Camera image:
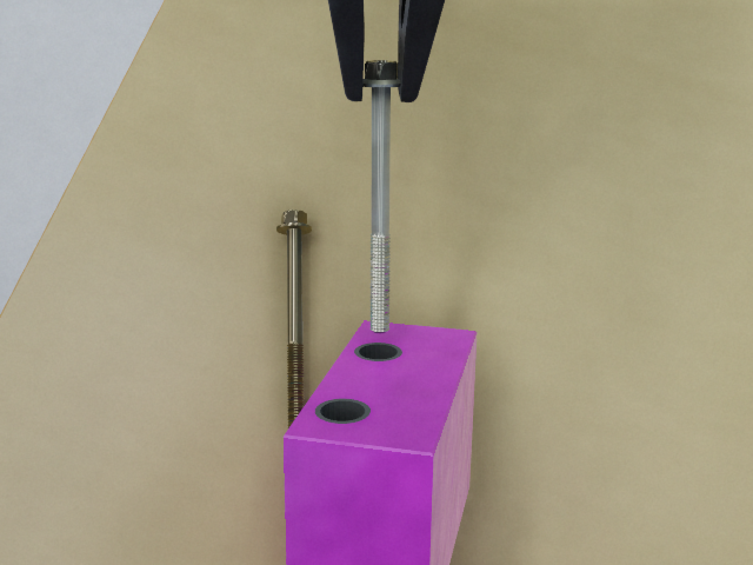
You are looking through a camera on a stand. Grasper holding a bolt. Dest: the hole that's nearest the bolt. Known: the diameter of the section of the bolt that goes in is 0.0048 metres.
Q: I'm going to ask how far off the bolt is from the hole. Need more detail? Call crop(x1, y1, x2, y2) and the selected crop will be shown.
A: crop(290, 160, 510, 380)
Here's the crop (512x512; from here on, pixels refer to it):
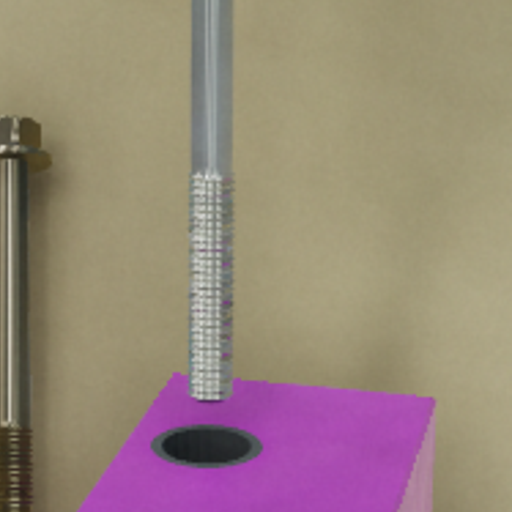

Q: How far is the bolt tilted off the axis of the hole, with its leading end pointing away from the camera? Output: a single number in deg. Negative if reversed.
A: -1

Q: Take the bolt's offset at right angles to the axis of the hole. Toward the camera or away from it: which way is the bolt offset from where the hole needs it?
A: Away
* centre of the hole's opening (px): [206, 445]
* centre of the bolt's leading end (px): [210, 398]
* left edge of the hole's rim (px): [161, 445]
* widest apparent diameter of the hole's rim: 90 px
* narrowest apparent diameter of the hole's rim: 35 px
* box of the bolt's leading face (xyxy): [187, 390, 233, 406]
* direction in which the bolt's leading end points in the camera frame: [0.00, 0.96, 0.30]
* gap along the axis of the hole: 3.9 mm
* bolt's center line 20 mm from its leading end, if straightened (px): [212, 214]
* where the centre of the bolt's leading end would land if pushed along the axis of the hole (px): [209, 432]
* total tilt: 1 degree
